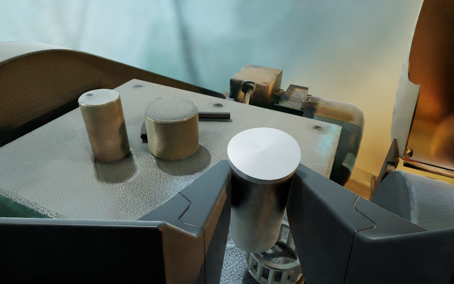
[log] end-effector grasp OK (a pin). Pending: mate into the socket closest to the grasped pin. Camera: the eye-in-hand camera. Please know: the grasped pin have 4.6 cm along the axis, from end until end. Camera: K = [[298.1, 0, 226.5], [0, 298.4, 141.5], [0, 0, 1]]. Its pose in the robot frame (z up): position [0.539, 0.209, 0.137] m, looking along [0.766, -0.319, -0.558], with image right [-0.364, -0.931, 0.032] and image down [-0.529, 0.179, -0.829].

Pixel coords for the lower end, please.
x=253, y=230

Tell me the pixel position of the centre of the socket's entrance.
x=277, y=241

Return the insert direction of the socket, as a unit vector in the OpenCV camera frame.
[-0.03, 0.83, 0.56]

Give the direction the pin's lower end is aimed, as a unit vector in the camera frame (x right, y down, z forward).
[0.00, 0.72, 0.69]

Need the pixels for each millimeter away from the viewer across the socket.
2.0

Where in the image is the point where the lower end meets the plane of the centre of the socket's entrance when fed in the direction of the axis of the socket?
x=252, y=237

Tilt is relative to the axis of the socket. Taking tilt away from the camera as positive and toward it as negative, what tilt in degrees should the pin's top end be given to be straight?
+10°

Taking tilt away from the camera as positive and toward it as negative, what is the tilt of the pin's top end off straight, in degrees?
-10°

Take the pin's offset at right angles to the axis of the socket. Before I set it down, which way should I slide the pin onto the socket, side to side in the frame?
Right

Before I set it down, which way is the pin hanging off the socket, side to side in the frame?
Left

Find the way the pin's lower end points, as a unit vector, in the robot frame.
[0.15, -0.09, -0.99]

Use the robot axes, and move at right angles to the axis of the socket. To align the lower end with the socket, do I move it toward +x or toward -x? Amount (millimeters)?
5.4 mm -x

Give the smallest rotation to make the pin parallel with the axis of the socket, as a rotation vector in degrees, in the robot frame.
[5, 9, 0]

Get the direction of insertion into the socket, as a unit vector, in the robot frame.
[0.00, 0.00, -1.00]

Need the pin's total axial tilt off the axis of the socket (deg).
10
